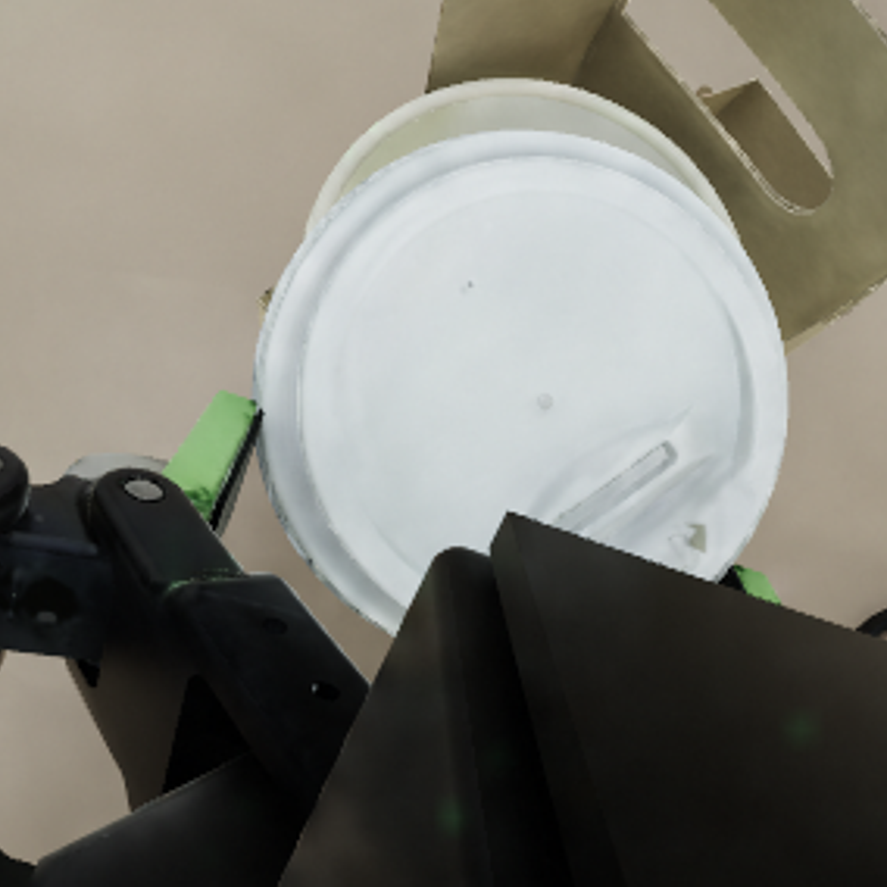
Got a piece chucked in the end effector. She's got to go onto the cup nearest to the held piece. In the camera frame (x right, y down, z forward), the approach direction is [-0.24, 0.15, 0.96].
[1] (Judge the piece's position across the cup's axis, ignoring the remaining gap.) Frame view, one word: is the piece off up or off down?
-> down
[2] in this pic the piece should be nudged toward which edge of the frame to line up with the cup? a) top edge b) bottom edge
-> a
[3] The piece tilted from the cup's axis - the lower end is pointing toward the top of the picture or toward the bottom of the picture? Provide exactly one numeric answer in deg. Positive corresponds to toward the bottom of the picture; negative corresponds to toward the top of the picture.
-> -12
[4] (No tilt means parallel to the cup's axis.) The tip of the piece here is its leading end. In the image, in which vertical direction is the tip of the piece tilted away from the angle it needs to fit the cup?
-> Up
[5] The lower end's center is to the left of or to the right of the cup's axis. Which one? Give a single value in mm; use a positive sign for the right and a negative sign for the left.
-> -4.4
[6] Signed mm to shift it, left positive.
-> -4.4 mm
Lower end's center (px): (530, 400)
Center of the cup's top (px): (542, 282)
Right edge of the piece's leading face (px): (778, 414)
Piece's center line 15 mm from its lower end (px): (551, 401)
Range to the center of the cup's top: 17.3 cm
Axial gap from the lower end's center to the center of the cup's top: 10.1 mm
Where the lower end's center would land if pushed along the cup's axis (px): (518, 411)
